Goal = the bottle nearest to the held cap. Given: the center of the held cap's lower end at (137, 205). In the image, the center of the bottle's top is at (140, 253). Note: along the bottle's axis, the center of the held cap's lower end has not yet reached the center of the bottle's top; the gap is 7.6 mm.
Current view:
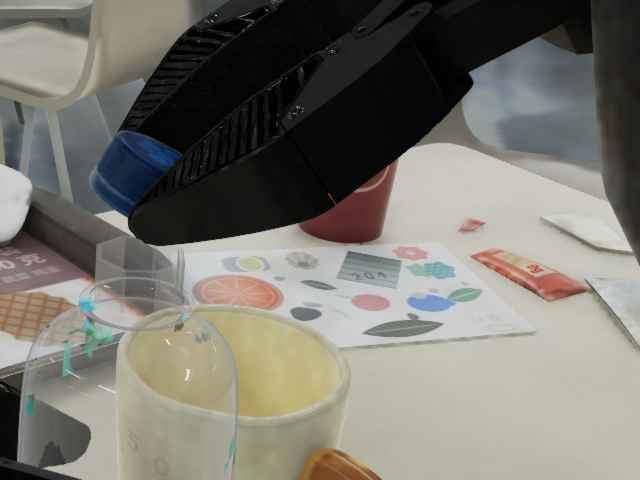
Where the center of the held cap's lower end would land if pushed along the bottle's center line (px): (135, 230)
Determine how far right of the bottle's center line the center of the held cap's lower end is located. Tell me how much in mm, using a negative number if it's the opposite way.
-1.7
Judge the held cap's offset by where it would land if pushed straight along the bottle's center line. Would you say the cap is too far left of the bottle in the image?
Yes
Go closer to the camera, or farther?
Closer.
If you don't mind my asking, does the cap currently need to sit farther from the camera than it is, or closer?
closer
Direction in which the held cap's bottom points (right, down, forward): [-0.51, 0.83, 0.23]
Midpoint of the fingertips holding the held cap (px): (120, 207)
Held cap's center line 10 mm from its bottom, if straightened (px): (139, 172)
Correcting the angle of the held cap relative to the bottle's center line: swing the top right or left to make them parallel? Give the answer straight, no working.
Left
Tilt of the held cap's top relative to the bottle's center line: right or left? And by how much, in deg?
24.8° right
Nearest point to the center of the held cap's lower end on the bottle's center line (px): (141, 228)
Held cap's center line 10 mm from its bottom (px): (153, 176)
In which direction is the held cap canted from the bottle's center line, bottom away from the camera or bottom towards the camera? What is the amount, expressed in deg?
4.2° towards
